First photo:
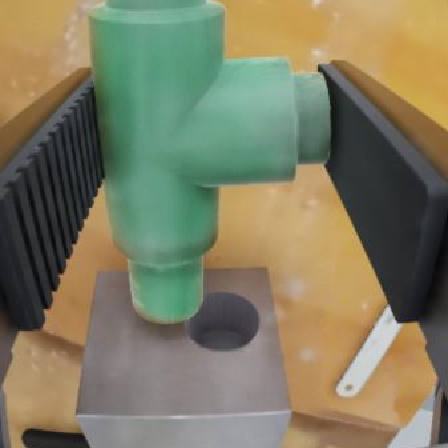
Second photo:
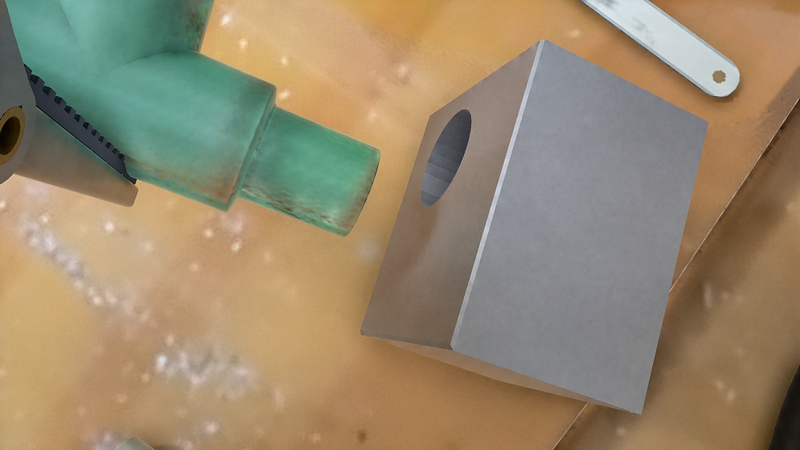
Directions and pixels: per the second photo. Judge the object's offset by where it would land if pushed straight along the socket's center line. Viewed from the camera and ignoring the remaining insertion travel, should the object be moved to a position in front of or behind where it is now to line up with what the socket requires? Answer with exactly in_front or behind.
behind

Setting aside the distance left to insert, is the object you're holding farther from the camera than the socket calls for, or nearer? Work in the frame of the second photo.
Nearer

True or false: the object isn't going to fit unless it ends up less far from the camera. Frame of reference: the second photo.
False

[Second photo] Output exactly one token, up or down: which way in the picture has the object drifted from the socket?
down

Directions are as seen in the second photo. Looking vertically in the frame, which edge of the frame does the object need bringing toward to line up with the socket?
The top edge

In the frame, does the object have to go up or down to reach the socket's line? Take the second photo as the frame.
It has to go up in the frame.

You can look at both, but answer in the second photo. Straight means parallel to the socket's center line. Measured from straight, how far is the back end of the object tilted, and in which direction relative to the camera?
4°, away from the camera

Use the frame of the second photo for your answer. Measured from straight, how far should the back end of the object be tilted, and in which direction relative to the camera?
4°, toward the camera

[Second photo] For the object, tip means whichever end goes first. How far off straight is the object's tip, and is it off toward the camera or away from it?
4°, toward the camera
